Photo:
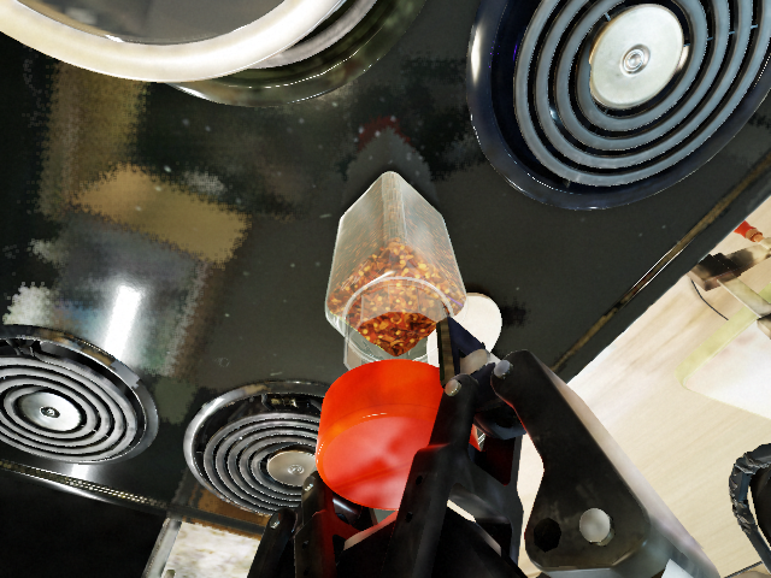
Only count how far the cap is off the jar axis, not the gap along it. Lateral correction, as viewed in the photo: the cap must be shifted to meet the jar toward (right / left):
Right
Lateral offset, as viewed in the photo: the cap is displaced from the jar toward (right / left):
Left
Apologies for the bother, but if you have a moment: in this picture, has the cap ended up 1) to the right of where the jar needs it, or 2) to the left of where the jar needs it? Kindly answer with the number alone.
2
